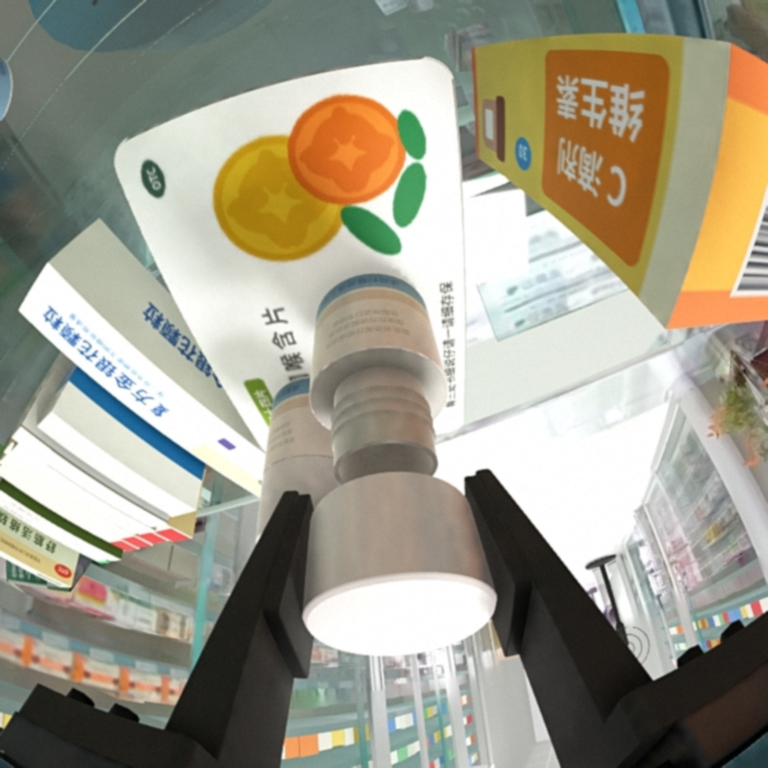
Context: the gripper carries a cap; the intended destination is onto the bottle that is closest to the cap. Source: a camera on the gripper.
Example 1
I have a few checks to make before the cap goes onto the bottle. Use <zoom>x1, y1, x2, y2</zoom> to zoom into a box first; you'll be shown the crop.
<zoom>250, 350, 600, 700</zoom>
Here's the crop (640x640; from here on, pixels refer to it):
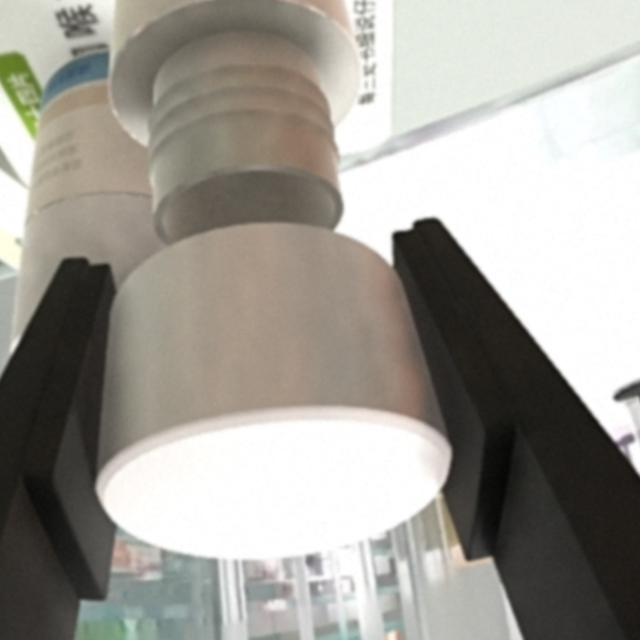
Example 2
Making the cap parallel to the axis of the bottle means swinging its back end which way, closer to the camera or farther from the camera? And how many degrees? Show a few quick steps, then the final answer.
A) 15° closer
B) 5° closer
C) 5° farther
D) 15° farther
If it were straight, the cap would be seen about 67° from end-on
It's seen about 52° from end-on
Its back end leans 67 - 52 = 15° closer to the camera, so its leading end points farther from the camera
So: D
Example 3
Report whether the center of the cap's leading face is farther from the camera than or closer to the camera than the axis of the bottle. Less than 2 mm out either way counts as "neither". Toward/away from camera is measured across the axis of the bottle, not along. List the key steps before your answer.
Leading end at [259, 327], bottle at [249, 220]
Gap along the axis ≈ 12.5 mm
Pushed straight on, it lands at [251, 249]
Its miss has a component of 28.8 px farther from the camera
Scale that way ≈ 3.56 px/mm
Offset = 28.8 / 3.56 = 8.1 mm
So: Farther
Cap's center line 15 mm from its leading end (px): [268, 420]
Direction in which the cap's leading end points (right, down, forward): [-0.06, -0.50, 0.87]
